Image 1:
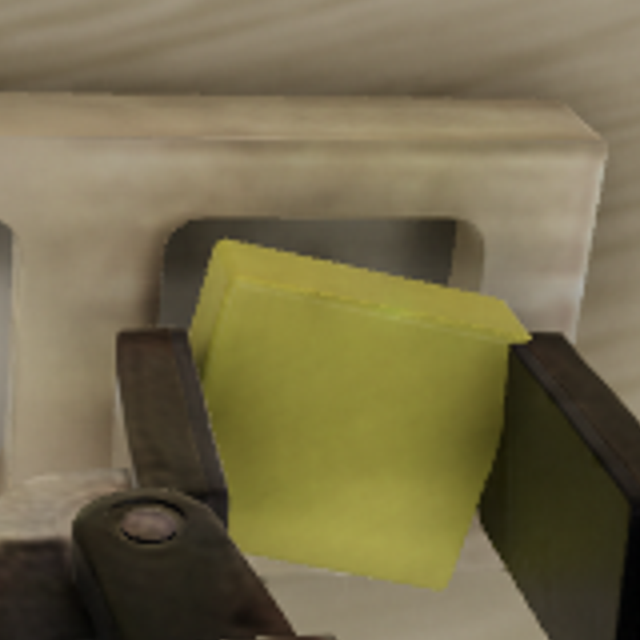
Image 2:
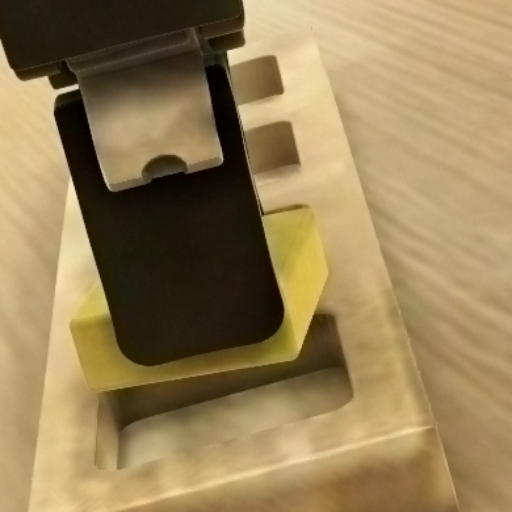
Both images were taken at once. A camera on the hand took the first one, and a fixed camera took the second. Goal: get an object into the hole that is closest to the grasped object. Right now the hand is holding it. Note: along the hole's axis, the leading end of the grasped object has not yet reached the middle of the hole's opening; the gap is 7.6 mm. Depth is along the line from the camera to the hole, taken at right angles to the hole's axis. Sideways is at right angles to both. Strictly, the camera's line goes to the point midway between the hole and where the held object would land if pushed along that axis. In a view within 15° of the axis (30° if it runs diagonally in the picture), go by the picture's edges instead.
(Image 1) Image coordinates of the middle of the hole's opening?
[313, 368]
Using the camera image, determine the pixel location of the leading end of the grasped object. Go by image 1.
[321, 391]
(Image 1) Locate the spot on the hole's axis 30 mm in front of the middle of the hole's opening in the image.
[387, 522]
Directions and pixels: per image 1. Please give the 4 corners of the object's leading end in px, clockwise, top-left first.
[215, 233], [506, 296], [421, 539], [141, 484]
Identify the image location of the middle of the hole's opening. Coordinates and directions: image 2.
[219, 387]
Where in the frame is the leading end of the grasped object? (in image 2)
[212, 334]
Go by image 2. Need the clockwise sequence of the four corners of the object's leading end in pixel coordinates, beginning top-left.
[136, 310], [330, 275], [299, 361], [86, 396]
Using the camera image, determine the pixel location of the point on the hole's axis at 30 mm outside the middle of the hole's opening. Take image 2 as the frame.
[157, 192]
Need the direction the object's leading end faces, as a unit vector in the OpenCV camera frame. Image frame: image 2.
[0.27, 0.90, 0.34]
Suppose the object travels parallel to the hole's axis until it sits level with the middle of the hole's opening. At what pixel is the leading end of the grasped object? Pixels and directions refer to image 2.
[227, 382]
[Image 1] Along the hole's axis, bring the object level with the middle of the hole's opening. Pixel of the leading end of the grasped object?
[305, 357]
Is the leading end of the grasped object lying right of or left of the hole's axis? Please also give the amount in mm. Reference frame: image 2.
1 mm right
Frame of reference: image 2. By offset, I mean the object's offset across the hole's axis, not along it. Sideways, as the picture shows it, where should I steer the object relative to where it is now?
Further left
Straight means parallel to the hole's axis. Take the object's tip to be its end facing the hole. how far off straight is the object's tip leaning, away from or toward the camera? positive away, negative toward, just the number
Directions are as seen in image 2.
-2°
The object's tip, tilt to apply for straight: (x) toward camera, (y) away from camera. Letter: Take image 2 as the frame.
y
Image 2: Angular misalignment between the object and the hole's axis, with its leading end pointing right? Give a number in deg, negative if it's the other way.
-2
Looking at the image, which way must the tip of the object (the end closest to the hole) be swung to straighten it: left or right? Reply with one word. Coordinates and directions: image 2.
right
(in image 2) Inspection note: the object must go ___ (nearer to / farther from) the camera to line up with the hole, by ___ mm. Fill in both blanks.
Nearer to, 1 mm
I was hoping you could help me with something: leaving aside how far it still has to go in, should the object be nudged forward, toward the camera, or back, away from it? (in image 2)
forward
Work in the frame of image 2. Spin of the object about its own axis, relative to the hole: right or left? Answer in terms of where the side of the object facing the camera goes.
Left
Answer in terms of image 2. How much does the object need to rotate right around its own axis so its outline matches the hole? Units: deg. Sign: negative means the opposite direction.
11
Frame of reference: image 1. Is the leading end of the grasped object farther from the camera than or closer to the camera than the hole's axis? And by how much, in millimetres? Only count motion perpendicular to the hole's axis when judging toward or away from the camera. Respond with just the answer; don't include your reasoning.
2 mm closer
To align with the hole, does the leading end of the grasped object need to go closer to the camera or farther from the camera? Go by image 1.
Farther
